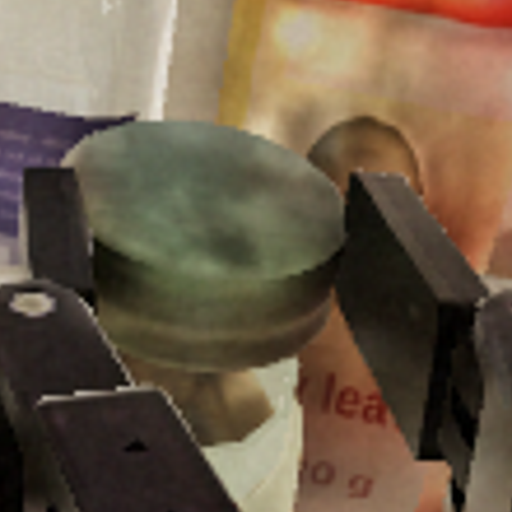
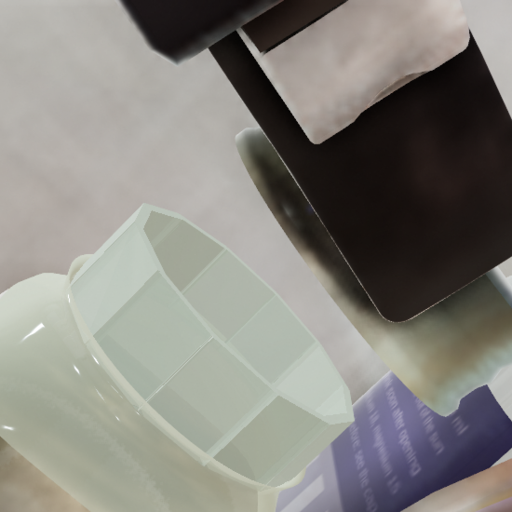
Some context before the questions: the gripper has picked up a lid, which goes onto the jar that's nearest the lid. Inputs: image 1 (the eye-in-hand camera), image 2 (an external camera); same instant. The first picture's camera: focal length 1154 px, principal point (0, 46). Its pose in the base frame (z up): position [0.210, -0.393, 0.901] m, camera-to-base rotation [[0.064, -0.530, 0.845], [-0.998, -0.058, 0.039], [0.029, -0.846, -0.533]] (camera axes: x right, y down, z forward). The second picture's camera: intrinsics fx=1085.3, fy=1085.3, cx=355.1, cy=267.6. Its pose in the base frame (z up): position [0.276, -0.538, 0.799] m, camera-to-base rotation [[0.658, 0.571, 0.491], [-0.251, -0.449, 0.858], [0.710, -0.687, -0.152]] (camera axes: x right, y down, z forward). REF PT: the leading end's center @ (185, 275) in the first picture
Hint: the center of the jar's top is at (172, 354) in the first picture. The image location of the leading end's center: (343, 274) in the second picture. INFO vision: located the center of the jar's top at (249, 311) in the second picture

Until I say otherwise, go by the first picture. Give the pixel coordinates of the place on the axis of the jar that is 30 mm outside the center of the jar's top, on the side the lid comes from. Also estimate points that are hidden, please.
(195, 207)
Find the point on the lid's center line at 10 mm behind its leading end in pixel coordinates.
(194, 221)
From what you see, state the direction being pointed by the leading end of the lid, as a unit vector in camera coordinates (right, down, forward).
[-0.07, 0.90, 0.42]
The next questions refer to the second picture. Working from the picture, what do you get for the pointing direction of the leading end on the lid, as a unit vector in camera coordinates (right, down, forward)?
[-0.80, 0.59, 0.12]
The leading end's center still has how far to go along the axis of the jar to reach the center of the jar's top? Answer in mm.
12.0 mm
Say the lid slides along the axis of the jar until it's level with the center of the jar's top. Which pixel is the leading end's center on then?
(279, 337)
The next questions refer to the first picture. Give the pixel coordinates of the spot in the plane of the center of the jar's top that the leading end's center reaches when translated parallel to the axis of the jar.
(176, 330)
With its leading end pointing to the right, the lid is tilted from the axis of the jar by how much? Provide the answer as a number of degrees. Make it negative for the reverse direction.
-1
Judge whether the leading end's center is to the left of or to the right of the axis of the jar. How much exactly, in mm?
0.1 mm right
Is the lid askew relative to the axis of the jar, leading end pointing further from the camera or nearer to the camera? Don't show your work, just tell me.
Nearer
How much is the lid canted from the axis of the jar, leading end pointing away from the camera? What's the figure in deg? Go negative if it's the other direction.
-8
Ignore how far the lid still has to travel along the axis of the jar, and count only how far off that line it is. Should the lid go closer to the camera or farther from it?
Closer
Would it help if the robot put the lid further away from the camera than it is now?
No
